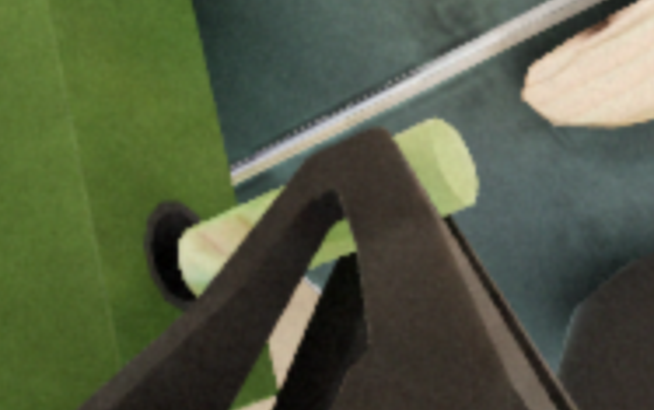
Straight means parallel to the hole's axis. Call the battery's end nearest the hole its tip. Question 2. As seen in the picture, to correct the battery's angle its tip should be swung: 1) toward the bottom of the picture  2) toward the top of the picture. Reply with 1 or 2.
2
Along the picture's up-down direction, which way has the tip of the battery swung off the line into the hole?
Downward
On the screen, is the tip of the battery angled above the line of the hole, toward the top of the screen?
No
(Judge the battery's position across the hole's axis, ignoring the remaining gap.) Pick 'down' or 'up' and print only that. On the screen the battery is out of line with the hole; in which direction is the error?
down
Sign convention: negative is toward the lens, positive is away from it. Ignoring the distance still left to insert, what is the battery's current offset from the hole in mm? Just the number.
-5.7
